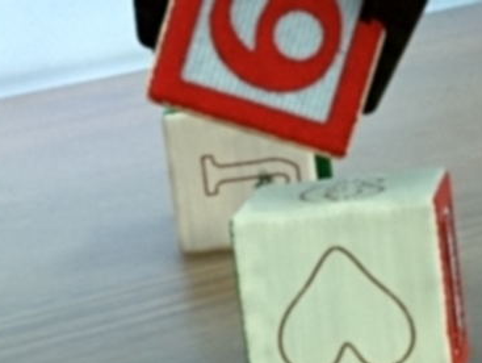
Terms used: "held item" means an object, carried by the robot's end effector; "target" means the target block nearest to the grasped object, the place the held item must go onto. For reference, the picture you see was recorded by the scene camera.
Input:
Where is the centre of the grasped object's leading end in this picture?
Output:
[240, 130]

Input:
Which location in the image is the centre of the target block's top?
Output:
[341, 190]

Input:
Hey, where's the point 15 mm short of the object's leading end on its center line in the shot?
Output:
[270, 31]

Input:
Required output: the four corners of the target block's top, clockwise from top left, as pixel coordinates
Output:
[254, 185], [448, 164], [435, 195], [226, 217]

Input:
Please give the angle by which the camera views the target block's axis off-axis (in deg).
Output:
82°

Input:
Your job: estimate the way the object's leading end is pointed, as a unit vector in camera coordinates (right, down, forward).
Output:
[-0.29, 0.95, 0.12]

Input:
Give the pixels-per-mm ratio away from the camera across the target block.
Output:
0.9

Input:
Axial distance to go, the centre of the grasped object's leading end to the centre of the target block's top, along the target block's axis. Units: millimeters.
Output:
10.7 mm

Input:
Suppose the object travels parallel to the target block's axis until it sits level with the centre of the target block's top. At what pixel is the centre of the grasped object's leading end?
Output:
[250, 203]

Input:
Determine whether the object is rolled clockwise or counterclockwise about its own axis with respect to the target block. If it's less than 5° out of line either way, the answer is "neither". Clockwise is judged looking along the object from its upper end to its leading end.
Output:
Counterclockwise

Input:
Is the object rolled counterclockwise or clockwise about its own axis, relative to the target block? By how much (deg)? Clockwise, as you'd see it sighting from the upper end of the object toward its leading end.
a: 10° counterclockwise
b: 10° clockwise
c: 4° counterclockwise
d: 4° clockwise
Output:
a

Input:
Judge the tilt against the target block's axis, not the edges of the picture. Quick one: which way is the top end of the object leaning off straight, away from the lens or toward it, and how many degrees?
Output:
Away from the lens, 7°

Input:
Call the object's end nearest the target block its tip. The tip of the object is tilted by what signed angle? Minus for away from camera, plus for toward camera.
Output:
+7°

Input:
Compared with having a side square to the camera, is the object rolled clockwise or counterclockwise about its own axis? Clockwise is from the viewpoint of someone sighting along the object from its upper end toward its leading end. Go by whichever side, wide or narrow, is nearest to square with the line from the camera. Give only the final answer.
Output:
Counterclockwise

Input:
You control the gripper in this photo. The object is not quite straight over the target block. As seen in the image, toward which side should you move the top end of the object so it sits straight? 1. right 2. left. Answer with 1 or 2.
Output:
2

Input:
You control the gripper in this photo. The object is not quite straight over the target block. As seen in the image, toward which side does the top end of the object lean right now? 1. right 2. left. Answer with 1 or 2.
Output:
1

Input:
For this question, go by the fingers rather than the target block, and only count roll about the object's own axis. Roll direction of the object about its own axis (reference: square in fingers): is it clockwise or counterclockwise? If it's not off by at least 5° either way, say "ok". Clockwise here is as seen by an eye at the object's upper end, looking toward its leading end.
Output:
Counterclockwise

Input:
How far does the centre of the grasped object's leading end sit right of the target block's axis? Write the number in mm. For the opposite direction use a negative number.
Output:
-13.6
